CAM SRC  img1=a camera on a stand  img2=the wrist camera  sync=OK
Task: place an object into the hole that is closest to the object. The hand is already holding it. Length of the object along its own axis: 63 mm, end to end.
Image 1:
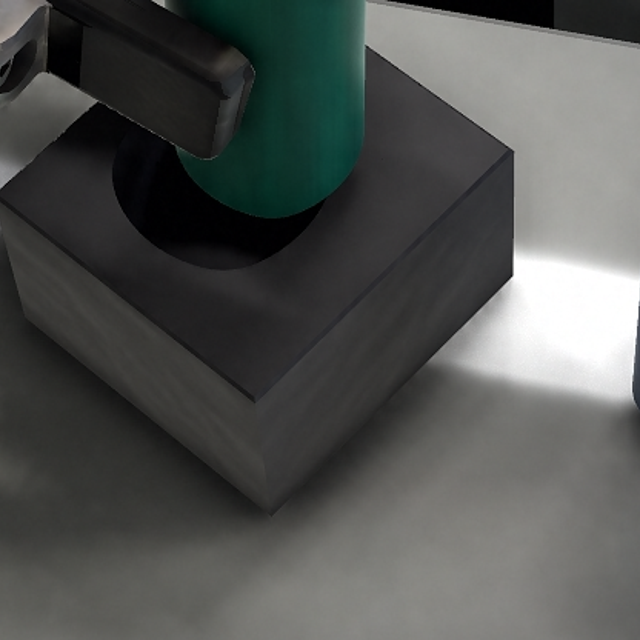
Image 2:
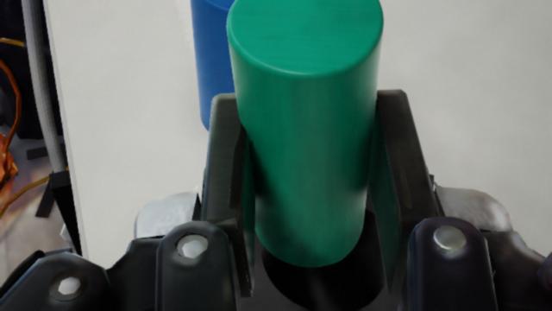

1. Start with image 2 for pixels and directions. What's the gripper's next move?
Tilt the object's upper end 5° right, pivoting on its leading end. Move the object 5.6 mm right and 4.6 mm closer to the camera. Then push it straight in.

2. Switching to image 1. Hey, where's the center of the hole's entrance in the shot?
(224, 173)

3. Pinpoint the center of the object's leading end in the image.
(269, 142)

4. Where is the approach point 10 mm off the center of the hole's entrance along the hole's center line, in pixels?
(218, 136)

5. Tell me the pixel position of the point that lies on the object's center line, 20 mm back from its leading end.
(267, 57)

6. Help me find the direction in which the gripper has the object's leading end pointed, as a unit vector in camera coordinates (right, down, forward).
[0.02, 0.55, 0.83]

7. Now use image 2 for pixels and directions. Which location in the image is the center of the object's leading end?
(309, 218)

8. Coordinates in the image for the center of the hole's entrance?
(327, 251)

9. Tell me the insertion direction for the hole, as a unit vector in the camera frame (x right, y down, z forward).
[-0.03, 0.62, 0.78]

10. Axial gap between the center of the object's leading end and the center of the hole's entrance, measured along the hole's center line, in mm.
6.0 mm

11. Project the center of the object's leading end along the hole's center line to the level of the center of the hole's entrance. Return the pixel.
(307, 231)

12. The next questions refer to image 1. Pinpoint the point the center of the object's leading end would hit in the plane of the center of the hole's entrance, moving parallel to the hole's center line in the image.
(272, 165)

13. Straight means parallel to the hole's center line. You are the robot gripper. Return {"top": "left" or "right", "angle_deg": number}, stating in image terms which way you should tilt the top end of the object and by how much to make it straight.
{"top": "left", "angle_deg": 3}
